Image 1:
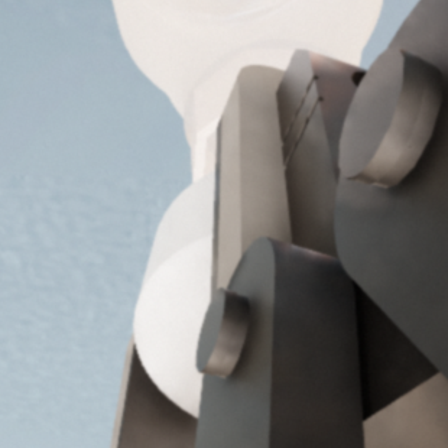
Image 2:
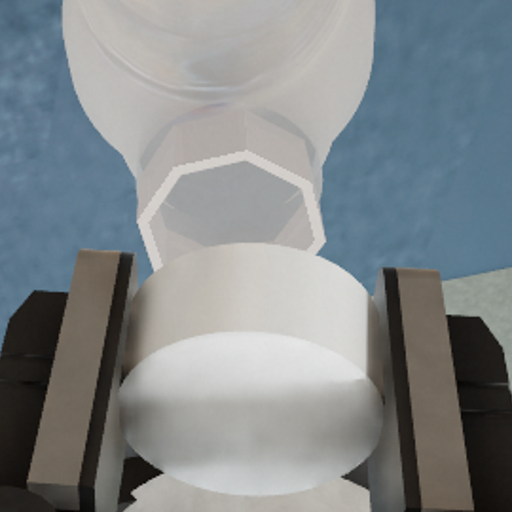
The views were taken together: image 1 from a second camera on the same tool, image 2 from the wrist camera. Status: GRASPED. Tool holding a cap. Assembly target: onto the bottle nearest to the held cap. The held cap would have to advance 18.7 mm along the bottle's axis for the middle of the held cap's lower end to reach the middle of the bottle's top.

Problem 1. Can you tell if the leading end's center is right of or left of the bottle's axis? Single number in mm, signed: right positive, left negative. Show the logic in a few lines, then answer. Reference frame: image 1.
Leading end at [278, 268], bottle at [279, 164]
Gap along the axis ≈ 18.7 mm
Pushed straight on, it lands at [262, 171]
Its miss has a component of 17.8 px left
Scale that way ≈ 7.35 px/mm
Offset = 17.8 / 7.35 = 2.4 mm
Final answer: -2.4
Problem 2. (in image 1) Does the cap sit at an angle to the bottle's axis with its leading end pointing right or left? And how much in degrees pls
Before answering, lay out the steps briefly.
Leading end at [278, 268]
10 mm back along its center line: [276, 324]
If it were straight, that would be at [288, 333]
The difference has a component of 10.8 px left
At about 9.26 px/mm, that's 10.8 / 9.26 = 1.2 mm
Its rear end leans asin(1.2 / 10) = 7° that way, so its leading end points right
Final answer: 7° right
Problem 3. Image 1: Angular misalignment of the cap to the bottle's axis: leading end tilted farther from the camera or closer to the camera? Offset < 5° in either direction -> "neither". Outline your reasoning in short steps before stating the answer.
If it were straight, the cap would be seen about 46° from end-on
It's seen about 38° from end-on
Its rear end leans 46 - 38 = 8° closer to the camera, so its leading end points farther from the camera
Final answer: farther
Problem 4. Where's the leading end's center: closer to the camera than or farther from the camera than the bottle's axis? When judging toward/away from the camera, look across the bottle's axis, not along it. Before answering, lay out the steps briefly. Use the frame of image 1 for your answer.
Image 1: leading end at [278, 268], bottle at [279, 164]
Image 2: leading end at [253, 331], bottle at [232, 231]
Let g be the gap along the axis, d the offset away from image 1's camera, and s the offset to the right in image 1
s ≈ -2.4 mm
In image 1 it looks 12.2 mm out along the axis: 0.62 g + 0.79 d + 0.01 s = 12.2
In image 2 it looks 12.2 mm out along the axis: 0.57 g - 0.35 d - 0.74 s = 12.2
Solving: g = 18.8 mm, d = 0.8 mm
Final answer: farther
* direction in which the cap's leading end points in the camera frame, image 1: [0.15, -0.56, 0.82]
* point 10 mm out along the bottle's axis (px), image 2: [235, 277]
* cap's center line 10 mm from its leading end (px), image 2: [250, 397]
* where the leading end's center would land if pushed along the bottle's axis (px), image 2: [246, 242]
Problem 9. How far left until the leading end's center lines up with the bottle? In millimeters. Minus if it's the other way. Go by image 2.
1.8
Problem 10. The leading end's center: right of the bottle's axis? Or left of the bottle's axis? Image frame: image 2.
right
